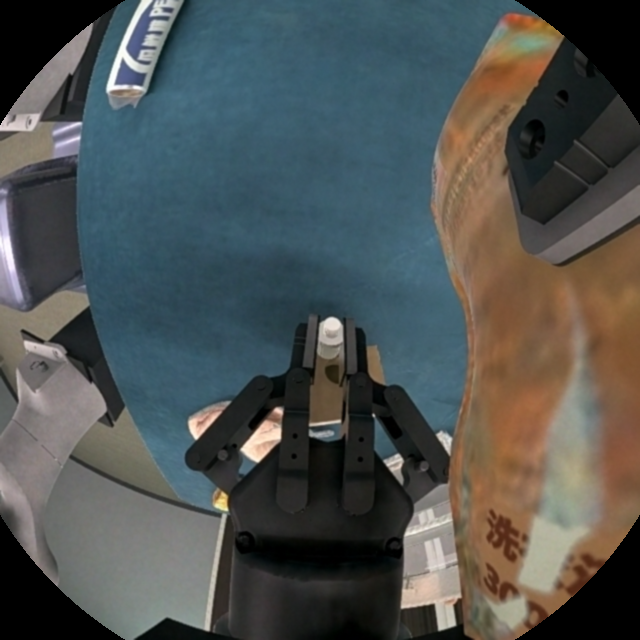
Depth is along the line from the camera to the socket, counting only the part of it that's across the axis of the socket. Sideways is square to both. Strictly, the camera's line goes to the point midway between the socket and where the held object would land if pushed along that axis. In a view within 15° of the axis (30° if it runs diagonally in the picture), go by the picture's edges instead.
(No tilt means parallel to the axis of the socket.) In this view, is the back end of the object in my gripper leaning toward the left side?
Yes
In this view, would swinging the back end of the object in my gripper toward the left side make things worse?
Yes
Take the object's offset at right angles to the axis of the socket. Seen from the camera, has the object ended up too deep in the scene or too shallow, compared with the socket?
Too deep
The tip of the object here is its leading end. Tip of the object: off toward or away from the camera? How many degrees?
Toward, 7°
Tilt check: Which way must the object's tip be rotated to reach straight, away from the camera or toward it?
The tip must be rotated 7° away from the camera.
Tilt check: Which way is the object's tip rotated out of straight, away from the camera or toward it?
The tip is rotated 7° toward the camera.
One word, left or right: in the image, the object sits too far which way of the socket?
left
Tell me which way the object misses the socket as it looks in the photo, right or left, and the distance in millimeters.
Left, 13.0 millimeters
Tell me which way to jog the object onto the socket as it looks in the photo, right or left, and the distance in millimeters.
Right, 13.0 millimeters
